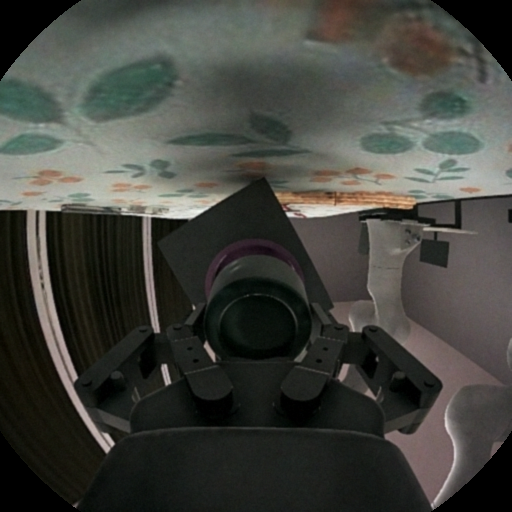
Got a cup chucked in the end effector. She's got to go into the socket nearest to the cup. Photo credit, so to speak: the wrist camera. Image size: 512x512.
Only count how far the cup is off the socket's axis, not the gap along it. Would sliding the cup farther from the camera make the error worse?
Yes
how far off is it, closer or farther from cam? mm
farther, 4.3 mm
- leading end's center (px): (258, 302)
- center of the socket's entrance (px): (254, 289)
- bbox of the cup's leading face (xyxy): [210, 254, 305, 344]
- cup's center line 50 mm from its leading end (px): (257, 332)
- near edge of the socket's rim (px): (257, 245)
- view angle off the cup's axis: 21°
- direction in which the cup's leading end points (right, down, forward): [0.01, -0.14, 0.99]
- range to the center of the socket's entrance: 19.2 cm
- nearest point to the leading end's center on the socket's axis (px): (253, 297)
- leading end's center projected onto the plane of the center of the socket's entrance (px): (258, 294)
